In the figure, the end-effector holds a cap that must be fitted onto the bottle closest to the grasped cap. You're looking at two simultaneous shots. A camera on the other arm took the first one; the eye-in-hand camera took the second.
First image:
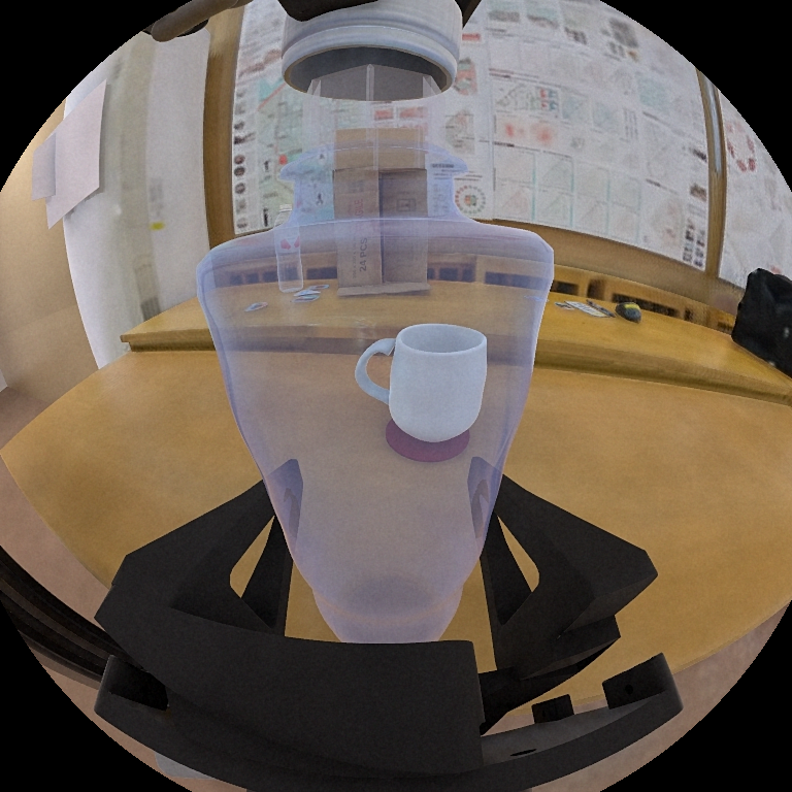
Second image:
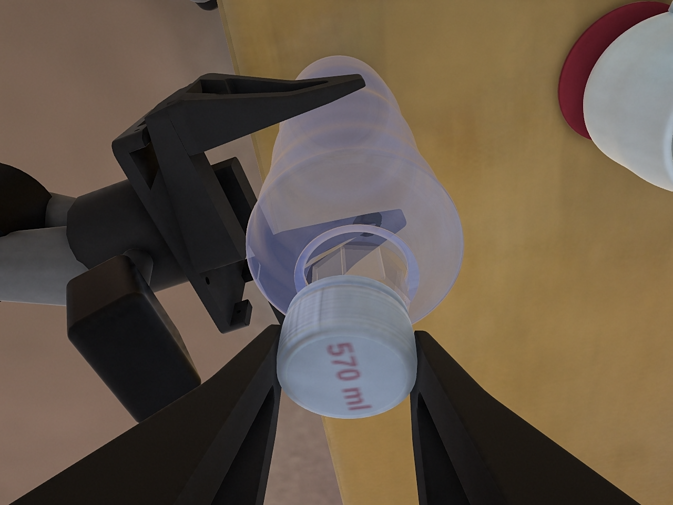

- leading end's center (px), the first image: (367, 78)
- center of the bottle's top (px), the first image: (373, 94)
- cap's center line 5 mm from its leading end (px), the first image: (369, 58)
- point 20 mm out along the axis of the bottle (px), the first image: (374, 25)
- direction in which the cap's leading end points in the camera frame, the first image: [-0.07, 0.81, 0.59]
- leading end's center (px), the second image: (347, 321)
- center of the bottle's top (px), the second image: (359, 315)
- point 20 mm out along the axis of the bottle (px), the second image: (365, 369)
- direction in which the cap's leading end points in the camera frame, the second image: [0.04, -0.58, 0.82]
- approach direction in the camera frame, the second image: [-0.02, -0.50, 0.86]
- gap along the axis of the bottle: 3 mm
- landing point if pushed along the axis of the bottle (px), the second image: (347, 315)
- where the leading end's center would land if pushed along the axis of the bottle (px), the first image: (367, 89)
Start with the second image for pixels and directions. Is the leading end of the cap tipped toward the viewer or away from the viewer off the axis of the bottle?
toward
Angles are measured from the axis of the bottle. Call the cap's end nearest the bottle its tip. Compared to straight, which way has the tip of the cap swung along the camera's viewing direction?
Toward the camera
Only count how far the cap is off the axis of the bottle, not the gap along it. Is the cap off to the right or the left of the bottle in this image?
The left
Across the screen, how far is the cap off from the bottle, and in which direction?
3 mm to the left
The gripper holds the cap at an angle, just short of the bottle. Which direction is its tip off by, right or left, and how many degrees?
Right, 3.7 degrees
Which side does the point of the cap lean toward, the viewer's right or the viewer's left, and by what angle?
The viewer's right, 3.7°
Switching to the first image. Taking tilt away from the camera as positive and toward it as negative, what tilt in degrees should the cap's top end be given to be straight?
+4.9°
